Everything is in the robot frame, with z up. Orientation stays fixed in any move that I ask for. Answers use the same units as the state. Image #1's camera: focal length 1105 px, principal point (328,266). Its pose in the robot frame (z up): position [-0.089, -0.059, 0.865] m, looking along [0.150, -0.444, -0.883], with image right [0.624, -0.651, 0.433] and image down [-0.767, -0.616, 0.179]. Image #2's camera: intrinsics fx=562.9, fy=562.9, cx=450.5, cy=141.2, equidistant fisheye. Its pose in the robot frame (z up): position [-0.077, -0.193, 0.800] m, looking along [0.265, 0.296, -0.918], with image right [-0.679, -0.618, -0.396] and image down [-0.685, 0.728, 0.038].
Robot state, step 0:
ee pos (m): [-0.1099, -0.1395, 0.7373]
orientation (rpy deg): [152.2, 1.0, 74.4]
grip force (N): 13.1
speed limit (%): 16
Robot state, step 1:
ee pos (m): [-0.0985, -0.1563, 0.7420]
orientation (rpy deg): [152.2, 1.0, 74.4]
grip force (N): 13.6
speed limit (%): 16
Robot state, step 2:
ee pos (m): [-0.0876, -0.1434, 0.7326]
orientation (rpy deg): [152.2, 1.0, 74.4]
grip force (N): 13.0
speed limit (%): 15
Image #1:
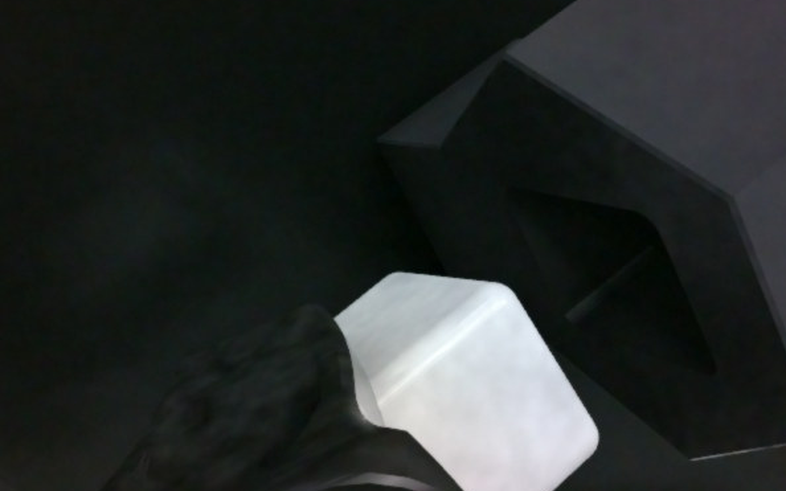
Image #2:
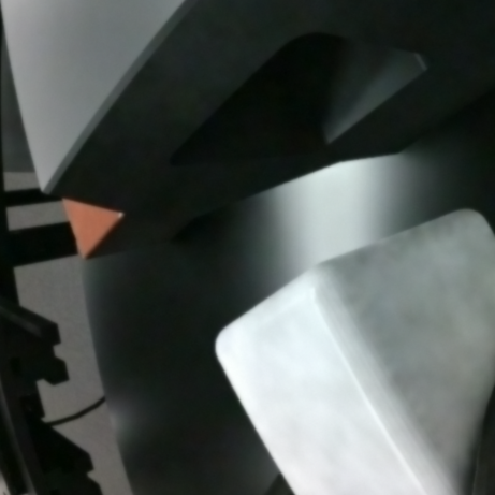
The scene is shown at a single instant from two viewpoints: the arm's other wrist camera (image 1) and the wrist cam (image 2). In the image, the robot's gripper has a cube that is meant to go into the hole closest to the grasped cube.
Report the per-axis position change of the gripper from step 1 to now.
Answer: [0.0109, 0.0129, -0.0094]
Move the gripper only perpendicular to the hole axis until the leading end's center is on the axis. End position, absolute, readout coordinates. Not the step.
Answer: [-0.0889, -0.1480, 0.7290]
